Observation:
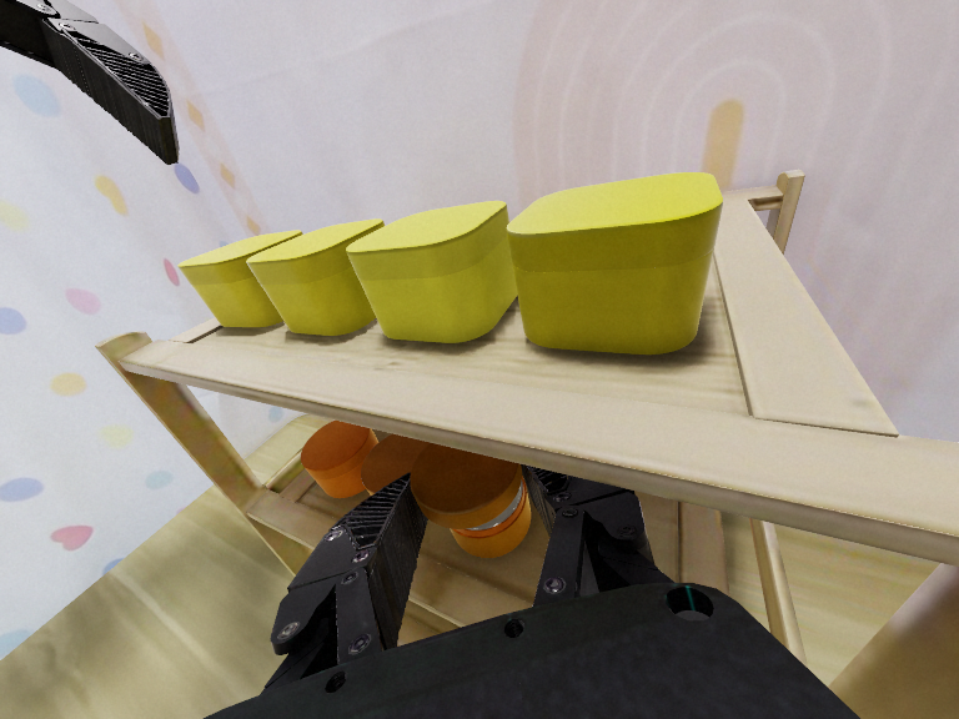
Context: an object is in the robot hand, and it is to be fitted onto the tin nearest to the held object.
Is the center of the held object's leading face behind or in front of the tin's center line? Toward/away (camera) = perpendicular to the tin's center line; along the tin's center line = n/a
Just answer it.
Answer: In front
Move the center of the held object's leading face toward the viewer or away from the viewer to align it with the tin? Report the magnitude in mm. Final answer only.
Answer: Away, 16.7 mm
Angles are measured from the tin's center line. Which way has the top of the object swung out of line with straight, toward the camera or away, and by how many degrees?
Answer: Away from the camera, 4°
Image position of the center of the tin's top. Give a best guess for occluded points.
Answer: [480, 487]
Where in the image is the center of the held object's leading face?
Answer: [468, 478]
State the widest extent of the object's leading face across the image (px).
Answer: 110 px
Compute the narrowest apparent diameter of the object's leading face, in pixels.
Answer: 84 px
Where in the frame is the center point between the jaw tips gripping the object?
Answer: [470, 478]
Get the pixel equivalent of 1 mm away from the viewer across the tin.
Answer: 1.5
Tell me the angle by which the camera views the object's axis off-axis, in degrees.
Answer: 42°
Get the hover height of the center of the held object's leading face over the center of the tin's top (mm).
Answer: 32.9 mm
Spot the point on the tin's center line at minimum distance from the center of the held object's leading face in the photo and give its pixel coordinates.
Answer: [467, 450]
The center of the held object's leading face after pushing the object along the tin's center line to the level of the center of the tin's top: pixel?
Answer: [483, 515]
